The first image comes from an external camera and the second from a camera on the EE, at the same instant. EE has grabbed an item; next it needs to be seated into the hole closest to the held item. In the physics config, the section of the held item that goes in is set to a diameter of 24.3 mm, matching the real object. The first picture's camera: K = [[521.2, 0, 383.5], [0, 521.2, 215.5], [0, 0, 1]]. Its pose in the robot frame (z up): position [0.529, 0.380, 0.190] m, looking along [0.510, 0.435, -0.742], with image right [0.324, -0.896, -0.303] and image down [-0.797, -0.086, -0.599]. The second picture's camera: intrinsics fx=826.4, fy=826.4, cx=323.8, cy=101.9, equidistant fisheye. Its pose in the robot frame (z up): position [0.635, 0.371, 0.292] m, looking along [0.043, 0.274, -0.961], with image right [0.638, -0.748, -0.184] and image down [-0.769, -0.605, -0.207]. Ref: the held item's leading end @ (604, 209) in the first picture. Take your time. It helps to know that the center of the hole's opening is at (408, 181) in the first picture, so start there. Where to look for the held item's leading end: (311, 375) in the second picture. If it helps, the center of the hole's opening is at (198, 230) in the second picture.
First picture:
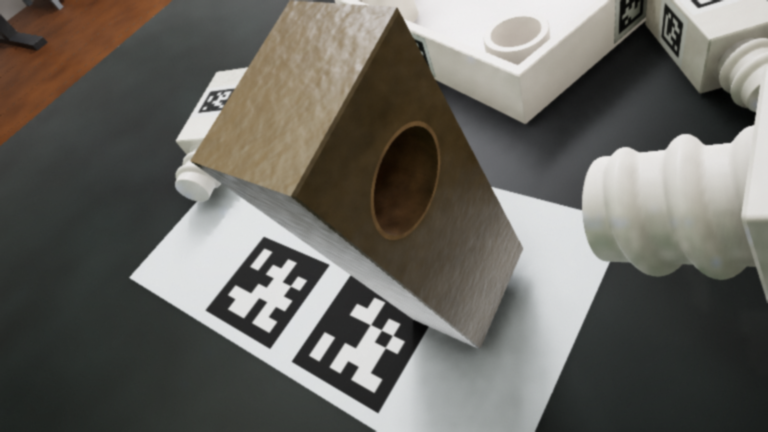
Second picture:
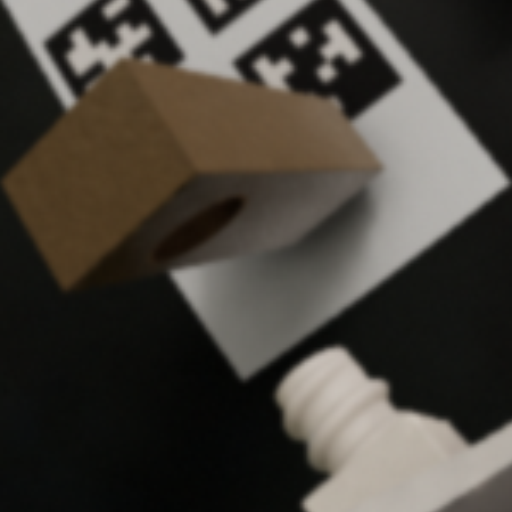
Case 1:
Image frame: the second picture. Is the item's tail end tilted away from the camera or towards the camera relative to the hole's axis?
towards
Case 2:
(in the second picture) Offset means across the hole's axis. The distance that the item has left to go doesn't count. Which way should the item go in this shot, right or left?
It should go left.
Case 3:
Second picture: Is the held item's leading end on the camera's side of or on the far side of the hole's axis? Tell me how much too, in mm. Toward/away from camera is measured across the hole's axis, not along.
camera's side, 5 mm
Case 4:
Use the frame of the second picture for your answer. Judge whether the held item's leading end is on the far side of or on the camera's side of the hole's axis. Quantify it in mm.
camera's side, 5 mm
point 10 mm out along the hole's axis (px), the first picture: (444, 192)
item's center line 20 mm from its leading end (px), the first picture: (728, 204)
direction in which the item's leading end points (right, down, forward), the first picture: [-0.71, 0.03, 0.71]
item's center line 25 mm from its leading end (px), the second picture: (376, 458)
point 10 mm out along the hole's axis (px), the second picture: (221, 263)
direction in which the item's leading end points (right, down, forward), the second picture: [-0.57, -0.58, 0.58]
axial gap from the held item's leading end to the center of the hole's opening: 44 mm
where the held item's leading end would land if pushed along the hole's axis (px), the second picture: (202, 221)
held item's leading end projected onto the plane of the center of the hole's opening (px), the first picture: (410, 160)
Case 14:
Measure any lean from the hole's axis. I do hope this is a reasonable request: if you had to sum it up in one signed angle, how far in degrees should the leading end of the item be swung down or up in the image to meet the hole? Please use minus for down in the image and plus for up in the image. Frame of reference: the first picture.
+16°
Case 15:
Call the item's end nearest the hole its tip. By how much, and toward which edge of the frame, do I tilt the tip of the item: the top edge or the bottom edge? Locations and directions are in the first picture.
16° toward the top edge
